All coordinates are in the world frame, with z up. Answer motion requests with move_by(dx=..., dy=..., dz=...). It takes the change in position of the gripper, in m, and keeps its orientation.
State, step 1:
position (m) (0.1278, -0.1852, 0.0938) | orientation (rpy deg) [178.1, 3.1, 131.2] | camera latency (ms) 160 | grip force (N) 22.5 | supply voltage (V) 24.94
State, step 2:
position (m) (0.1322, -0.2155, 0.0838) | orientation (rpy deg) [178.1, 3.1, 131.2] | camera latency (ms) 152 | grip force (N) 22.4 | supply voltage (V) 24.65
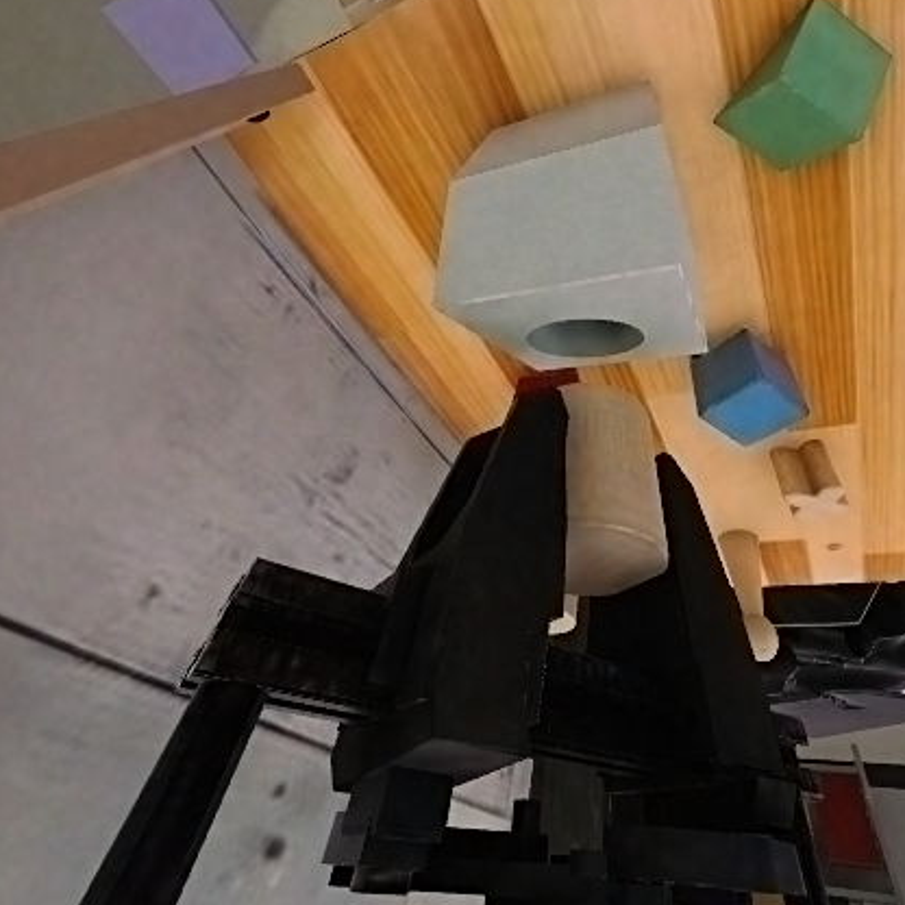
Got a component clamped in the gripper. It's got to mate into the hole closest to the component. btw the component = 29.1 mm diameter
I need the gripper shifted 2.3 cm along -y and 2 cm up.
move_by(dx=0.0000, dy=-0.0230, dz=0.0200)
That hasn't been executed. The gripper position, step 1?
(0.1278, -0.1852, 0.0938)
